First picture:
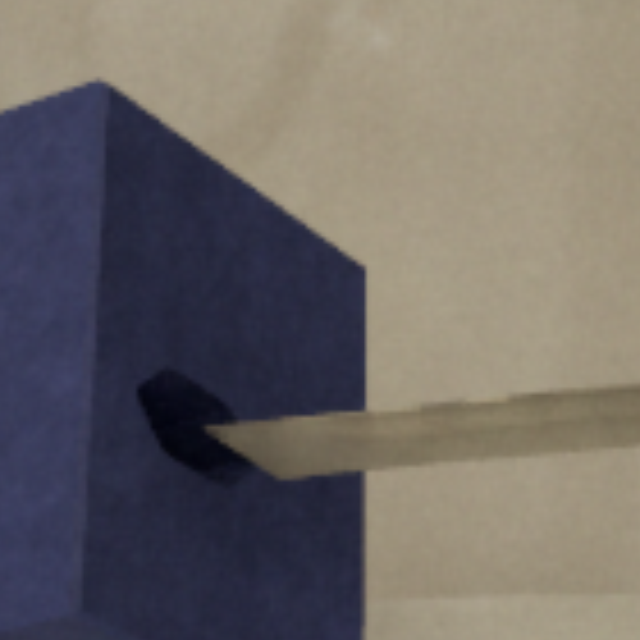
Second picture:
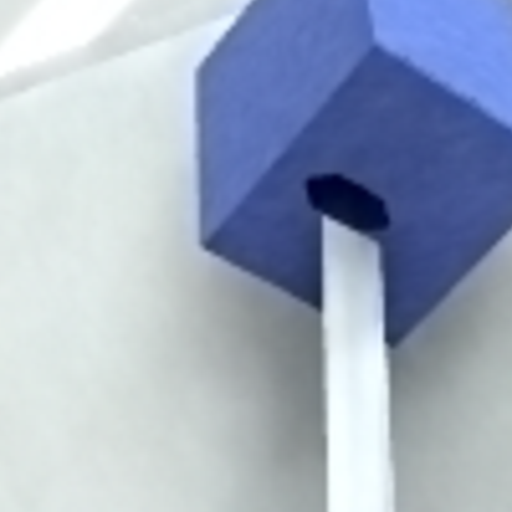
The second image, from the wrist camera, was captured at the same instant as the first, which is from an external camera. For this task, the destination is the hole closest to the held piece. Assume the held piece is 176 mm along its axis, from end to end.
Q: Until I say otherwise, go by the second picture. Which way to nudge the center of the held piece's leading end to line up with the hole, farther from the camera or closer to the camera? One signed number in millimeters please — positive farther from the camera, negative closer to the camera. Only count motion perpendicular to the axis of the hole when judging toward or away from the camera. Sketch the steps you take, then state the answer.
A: The second picture: leading end at (351, 230), hole at (347, 203)
The first picture: leading end at (242, 453), hole at (197, 428)
Let g be the gap along the axis, d the offset away from the second picture's camera, and s the offset to the right in the second picture
s ≈ -0.1 mm
In the second picture it looks 3.2 mm out along the axis: 0.6 g + 0.8 d = 3.2
In the first picture it looks 2.2 mm out along the axis: 0.85 g + 0.13 d + 0.51 s = 2.2
Solving: g = 2.3 mm, d = 2.3 mm
Answer: -2.3
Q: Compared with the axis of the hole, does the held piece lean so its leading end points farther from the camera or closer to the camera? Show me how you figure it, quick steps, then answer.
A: Leading end at (351, 230)
30 mm back along its center line: (358, 429)
If it were straight, that would be at (375, 403)
The difference has a component of 25.9 px farther from the camera
At about 6.82 px/mm, that's 25.9 / 6.82 = 3.8 mm
Its rear end leans asin(3.8 / 30) = 7° that way, so its leading end points closer to the camera
Answer: closer
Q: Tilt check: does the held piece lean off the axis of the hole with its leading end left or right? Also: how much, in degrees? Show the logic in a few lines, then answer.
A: Leading end at (351, 230)
30 mm back along its center line: (358, 429)
If it were straight, that would be at (375, 403)
The difference has a component of 20.3 px left
At about 9.5 px/mm, that's 20.3 / 9.5 = 2.1 mm
Its rear end leans asin(2.1 / 30) = 4° that way, so its leading end points right
Answer: right, 4°
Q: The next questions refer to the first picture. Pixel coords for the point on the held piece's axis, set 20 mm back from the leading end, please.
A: (529, 426)
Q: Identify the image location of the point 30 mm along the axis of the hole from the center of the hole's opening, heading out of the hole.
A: (626, 309)
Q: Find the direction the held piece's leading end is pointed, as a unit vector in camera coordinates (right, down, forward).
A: [-0.88, 0.15, 0.45]
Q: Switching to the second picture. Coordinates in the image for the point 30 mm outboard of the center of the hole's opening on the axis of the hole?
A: (371, 372)
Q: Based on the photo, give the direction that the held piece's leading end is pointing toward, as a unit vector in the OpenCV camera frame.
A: [0.01, -0.72, 0.70]
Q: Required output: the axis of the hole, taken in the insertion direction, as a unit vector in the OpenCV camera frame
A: [-0.04, -0.62, 0.79]
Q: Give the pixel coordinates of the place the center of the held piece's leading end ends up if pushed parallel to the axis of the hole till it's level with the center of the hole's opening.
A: (349, 218)
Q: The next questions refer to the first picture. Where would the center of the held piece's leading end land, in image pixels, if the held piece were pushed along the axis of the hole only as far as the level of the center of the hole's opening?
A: (210, 462)
